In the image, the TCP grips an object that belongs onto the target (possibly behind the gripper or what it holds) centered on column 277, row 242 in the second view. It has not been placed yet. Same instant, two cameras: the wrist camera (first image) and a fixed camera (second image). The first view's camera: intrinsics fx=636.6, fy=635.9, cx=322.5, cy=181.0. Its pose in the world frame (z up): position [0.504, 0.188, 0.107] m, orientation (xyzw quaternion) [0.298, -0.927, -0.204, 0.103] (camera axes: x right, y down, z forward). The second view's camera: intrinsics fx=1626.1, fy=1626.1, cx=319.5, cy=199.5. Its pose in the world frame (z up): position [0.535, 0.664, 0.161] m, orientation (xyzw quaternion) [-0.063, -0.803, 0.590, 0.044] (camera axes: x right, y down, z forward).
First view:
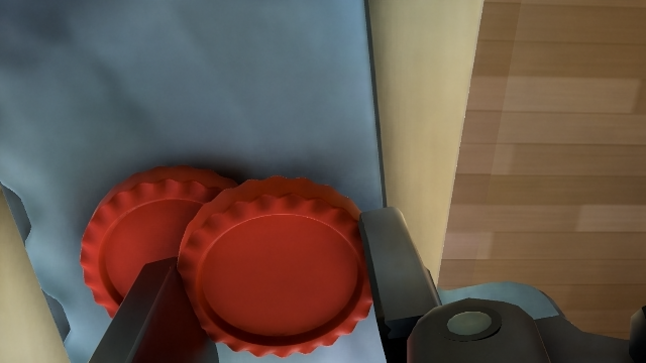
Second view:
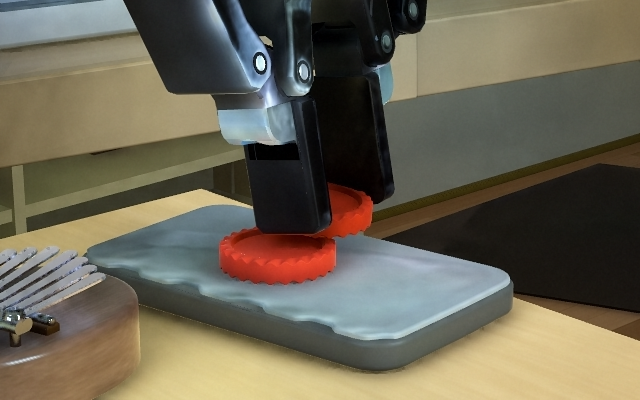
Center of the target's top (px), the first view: [178, 267]
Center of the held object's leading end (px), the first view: [279, 259]
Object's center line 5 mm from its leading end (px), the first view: [280, 278]
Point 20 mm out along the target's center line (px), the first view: [159, 349]
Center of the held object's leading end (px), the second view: [314, 219]
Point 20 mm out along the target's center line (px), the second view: [276, 172]
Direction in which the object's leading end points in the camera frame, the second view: [-0.07, 0.94, 0.33]
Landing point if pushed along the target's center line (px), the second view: [314, 226]
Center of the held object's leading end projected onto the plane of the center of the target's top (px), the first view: [279, 251]

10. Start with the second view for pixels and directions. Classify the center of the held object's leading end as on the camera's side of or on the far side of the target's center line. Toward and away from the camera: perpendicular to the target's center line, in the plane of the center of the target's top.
Far side

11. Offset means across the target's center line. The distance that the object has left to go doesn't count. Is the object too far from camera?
Yes

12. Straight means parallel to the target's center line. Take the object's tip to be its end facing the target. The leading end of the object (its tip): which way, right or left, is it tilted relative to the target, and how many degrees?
Left, 4°

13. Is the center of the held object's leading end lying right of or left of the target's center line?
Right

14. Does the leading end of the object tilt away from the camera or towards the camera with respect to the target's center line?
Away

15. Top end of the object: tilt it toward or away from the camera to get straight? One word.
away

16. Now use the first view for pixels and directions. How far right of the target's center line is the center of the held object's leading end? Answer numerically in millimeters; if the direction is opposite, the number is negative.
16.2

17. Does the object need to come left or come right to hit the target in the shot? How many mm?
Left, 16.2 mm
